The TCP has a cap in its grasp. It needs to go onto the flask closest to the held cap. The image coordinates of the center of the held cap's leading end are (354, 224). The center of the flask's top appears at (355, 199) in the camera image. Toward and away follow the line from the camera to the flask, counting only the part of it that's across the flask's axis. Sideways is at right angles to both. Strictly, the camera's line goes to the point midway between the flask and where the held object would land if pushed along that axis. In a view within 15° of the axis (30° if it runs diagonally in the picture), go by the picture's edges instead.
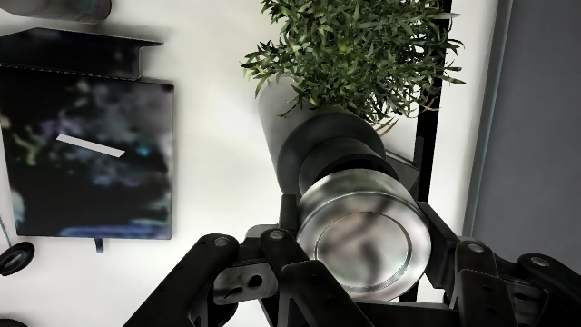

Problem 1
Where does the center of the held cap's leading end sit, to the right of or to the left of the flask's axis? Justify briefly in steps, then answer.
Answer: Leading end at (354, 224), flask at (355, 199)
Gap along the axis ≈ 17.4 mm
Pushed straight on, it lands at (343, 207)
Its miss has a component of 14.7 px to the left
Scale that way ≈ 1.96 px/mm
Offset = 14.7 / 1.96 = 7.5 mm
Answer: Left

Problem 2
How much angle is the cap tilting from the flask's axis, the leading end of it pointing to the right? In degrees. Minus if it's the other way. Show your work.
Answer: Leading end at (354, 224)
20 mm back along its center line: (361, 250)
If it were straight, that would be at (369, 248)
The difference has a component of 7.5 px to the left
At about 2.43 px/mm, that's 7.5 / 2.43 = 3.1 mm
Its rear end leans asin(3.1 / 20) = 9° that way, so its leading end points to the right
Answer: 9
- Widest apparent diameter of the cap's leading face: 124 px
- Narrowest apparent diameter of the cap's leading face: 105 px
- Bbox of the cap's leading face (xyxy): [293, 168, 416, 274]
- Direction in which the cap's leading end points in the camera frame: [0.02, -0.37, 0.93]
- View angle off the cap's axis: 33°
